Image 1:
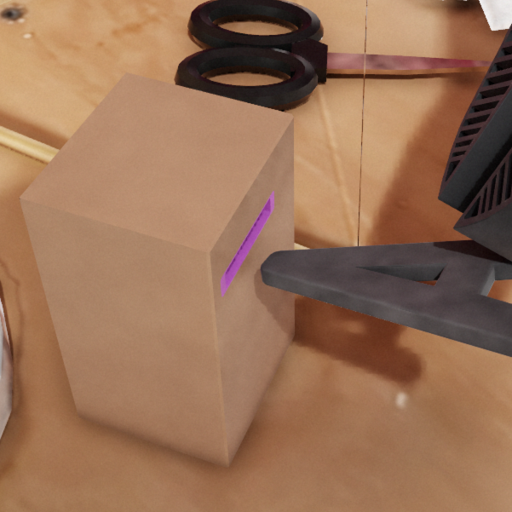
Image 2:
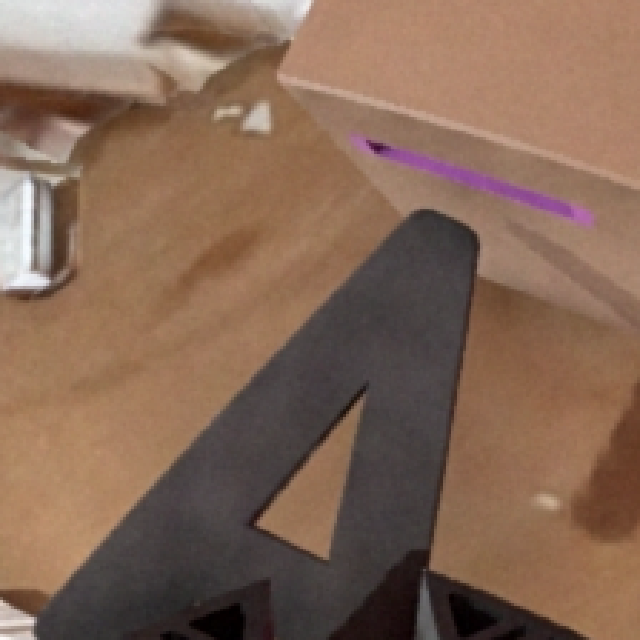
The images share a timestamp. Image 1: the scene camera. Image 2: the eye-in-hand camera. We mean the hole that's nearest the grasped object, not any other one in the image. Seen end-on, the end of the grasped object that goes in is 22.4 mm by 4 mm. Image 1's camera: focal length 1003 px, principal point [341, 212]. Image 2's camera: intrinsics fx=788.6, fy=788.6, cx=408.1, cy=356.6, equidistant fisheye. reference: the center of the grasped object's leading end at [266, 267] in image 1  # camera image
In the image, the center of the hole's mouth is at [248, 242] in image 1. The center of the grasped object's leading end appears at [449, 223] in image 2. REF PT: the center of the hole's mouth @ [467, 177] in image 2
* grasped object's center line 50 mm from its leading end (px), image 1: [506, 288]
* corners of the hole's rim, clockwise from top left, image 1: [270, 197], [270, 213], [226, 289], [224, 273]
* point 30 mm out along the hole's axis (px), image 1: [389, 281]
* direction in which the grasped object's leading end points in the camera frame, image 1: [-0.92, -0.06, 0.38]
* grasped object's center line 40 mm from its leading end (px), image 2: [277, 568]
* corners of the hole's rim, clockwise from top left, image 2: [362, 138], [572, 205], [574, 220], [375, 154]
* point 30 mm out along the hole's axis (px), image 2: [354, 450]
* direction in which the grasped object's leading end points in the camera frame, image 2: [0.43, -0.87, 0.26]
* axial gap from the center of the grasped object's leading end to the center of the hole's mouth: 4.3 mm
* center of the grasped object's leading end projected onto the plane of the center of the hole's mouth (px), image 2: [464, 188]
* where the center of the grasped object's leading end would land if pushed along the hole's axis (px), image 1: [247, 261]
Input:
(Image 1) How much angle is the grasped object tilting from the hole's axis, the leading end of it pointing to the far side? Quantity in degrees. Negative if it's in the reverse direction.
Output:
11
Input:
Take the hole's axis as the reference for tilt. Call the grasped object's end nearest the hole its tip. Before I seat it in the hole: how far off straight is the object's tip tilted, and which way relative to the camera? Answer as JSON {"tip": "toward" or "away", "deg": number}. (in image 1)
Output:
{"tip": "away", "deg": 11}
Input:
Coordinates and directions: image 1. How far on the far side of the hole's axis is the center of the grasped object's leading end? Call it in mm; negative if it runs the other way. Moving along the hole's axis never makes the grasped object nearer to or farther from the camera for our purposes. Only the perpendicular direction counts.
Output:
2.6
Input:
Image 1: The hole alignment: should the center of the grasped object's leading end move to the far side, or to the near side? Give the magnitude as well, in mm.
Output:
near side, 2.6 mm
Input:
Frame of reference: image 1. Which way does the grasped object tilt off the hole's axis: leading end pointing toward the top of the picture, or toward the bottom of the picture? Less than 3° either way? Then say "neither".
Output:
down
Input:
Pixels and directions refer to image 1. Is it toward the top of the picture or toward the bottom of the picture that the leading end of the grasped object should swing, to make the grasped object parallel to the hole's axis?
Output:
up
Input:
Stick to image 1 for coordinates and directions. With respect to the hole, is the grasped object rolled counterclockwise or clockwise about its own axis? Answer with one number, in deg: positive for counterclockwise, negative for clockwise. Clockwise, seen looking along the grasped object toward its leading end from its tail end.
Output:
-15
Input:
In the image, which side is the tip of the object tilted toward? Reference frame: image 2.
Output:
Right
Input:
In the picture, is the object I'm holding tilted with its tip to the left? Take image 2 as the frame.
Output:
No
